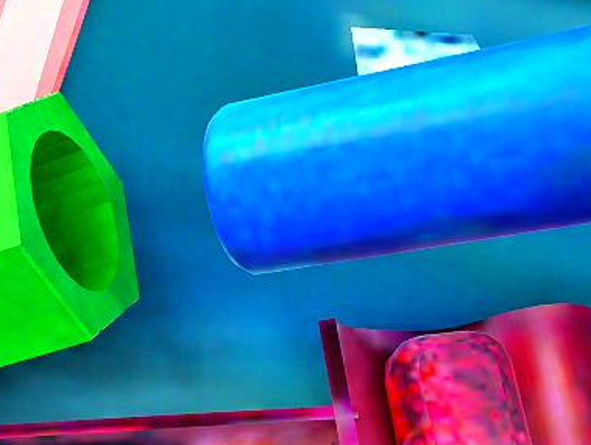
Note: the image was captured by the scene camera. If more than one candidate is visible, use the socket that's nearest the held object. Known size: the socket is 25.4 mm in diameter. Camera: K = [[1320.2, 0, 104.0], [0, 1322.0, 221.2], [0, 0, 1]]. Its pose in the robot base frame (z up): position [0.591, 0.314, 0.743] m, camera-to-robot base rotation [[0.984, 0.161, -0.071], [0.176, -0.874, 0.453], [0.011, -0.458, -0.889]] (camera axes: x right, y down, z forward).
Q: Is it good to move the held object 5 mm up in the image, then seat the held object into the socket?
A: Not yet. Swing the held object's back end 7° up in the image, pivoting on its leading end. Then make that move, and slide it straight in.

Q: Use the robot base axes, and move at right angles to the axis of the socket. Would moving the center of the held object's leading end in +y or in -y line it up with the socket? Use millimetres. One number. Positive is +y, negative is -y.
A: 4

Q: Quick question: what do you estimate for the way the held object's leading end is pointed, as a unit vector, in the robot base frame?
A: [-0.87, -0.10, -0.48]

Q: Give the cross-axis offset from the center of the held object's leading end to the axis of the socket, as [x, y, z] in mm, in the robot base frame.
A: [-2.1, 3.8, 1.8]

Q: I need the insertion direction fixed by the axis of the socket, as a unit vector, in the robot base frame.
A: [-0.83, -0.21, -0.51]

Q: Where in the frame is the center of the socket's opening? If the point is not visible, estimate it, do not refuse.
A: [76, 210]

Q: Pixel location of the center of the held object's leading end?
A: [231, 191]

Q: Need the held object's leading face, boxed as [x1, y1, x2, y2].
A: [196, 110, 262, 273]

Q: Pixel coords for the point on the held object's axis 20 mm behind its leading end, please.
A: [365, 166]

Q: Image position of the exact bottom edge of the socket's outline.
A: [103, 290]

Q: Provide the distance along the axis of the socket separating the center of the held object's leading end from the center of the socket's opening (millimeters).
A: 25

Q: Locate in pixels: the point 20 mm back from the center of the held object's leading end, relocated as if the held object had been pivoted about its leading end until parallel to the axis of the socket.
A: [362, 148]

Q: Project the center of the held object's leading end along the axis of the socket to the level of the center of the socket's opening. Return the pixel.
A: [85, 239]
